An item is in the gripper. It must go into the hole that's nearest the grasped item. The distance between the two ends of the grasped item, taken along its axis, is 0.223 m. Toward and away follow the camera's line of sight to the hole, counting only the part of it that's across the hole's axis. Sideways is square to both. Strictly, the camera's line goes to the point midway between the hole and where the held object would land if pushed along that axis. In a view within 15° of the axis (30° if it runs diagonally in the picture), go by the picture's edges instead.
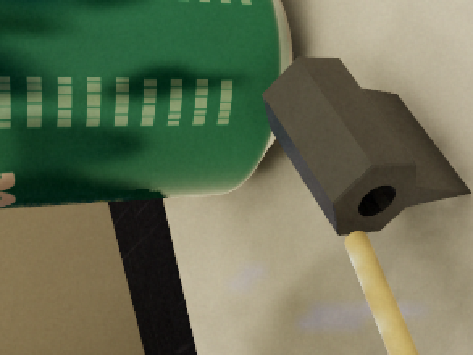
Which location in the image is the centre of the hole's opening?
(376, 201)
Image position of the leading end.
(355, 239)
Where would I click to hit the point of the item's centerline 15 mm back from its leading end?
(378, 293)
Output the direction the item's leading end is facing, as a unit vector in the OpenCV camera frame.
[-0.21, -0.73, 0.65]
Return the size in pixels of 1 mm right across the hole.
5.6
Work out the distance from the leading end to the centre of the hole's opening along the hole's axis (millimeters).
3.3
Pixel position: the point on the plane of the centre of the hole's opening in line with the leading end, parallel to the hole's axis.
(347, 226)
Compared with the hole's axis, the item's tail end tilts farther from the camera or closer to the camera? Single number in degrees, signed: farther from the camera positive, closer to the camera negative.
-16
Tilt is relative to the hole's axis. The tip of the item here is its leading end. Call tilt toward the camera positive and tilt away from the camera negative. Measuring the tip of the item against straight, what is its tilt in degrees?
-16°
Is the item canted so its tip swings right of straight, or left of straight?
Right
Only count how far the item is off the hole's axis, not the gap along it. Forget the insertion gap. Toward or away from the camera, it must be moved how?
Toward the camera
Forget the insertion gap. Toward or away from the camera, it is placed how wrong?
Too far away from the camera
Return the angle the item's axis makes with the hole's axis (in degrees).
17
